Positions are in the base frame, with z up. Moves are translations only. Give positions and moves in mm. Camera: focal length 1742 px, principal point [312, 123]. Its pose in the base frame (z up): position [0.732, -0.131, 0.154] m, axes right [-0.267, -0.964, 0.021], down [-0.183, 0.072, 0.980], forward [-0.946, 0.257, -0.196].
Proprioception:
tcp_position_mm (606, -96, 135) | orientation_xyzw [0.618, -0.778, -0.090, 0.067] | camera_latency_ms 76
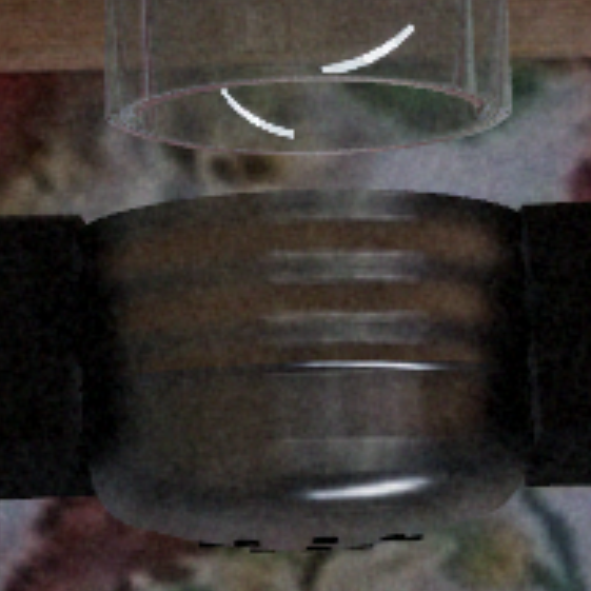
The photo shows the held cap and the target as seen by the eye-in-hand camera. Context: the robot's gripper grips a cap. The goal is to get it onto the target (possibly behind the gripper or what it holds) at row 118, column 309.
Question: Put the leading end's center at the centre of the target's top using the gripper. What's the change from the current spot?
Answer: (-1, -1, -9)

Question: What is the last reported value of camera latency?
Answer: 76 ms

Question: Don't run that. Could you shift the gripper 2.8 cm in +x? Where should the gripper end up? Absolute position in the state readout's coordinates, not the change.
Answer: (634, -96, 135)
